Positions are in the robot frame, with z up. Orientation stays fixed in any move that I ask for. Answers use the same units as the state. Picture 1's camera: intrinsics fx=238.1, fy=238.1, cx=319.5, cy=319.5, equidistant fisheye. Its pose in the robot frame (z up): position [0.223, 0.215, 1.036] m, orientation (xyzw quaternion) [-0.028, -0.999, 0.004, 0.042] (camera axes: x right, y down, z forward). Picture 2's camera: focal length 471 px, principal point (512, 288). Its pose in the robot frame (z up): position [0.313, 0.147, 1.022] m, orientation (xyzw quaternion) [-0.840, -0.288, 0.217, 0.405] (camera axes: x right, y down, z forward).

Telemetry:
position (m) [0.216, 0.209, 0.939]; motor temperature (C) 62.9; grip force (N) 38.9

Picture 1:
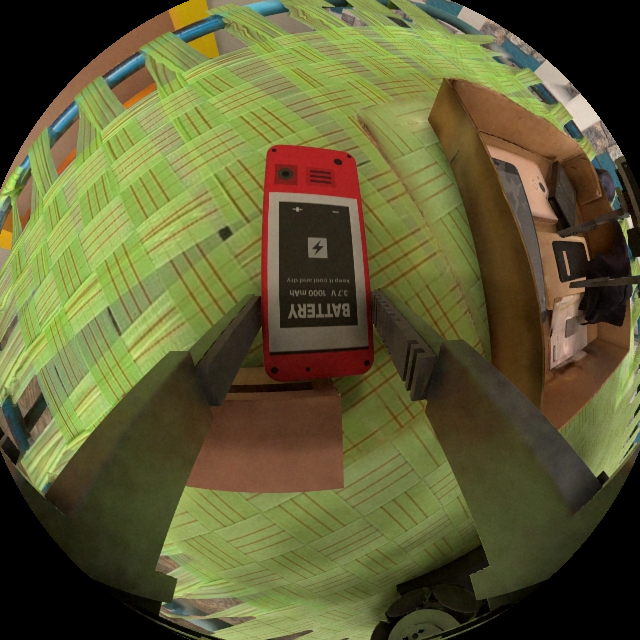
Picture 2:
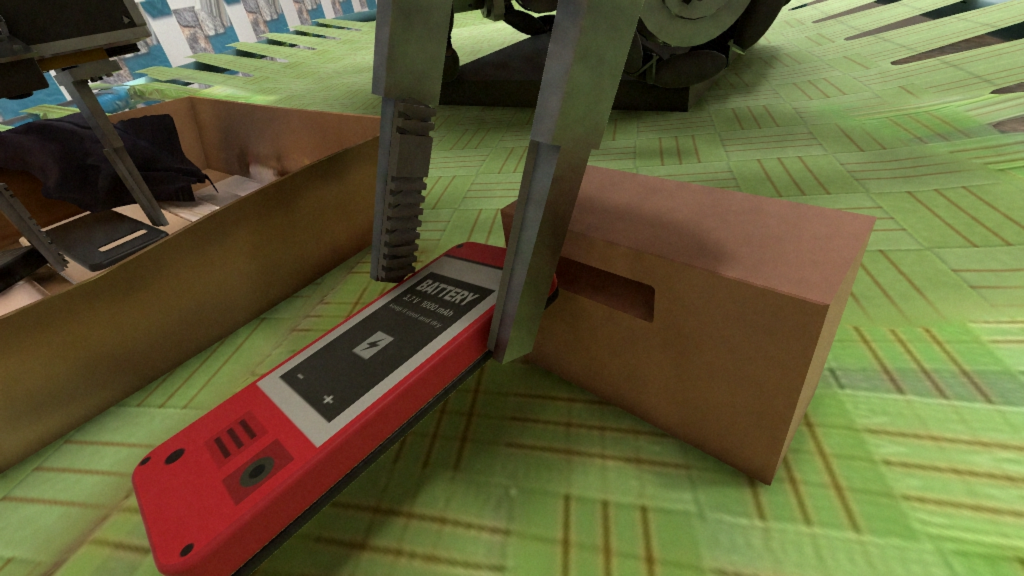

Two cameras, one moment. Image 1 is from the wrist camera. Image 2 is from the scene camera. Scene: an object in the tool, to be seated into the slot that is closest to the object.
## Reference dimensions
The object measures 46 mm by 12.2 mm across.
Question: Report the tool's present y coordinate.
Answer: 0.209 m
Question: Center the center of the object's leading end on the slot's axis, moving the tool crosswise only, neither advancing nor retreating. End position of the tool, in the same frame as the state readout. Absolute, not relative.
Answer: [0.242, 0.209, 0.939]
